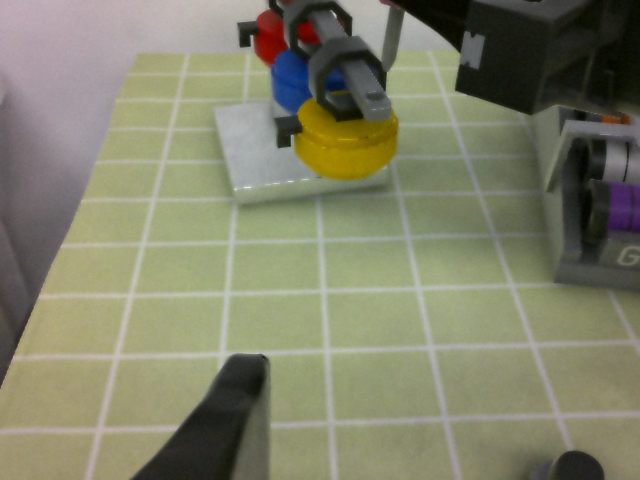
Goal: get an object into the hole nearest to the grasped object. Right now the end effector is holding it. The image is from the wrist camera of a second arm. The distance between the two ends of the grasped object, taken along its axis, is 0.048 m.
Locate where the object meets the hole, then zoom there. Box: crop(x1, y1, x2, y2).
crop(310, 0, 440, 130)
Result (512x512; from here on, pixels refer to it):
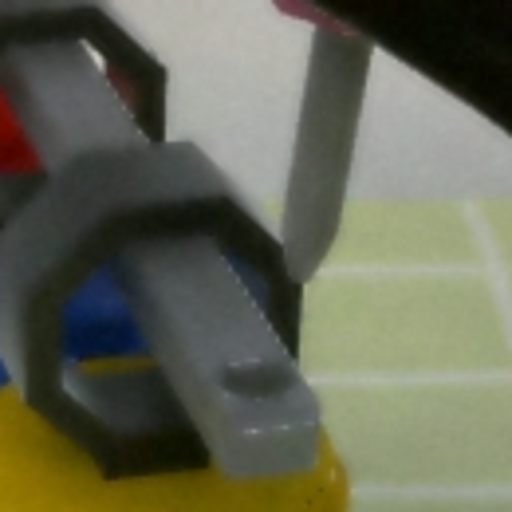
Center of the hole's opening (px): (256, 377)

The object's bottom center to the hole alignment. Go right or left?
Left

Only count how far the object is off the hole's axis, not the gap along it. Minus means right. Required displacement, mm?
3.5 mm

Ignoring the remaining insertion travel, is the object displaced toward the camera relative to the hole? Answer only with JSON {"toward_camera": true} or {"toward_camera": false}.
{"toward_camera": false}

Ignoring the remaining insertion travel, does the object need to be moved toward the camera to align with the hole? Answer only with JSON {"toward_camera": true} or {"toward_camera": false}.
{"toward_camera": true}
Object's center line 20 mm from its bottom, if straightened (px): (314, 68)
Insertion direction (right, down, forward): [0.00, 0.77, 0.64]

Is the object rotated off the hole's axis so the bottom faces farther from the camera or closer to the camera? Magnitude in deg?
Closer, 1.2°
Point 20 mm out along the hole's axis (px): (267, 175)

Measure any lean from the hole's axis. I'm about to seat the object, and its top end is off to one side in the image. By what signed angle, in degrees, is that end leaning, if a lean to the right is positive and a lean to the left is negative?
6.0°

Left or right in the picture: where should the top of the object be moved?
Left
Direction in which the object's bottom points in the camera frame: [-0.11, 0.77, 0.63]
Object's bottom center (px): (300, 279)
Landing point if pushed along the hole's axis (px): (294, 368)
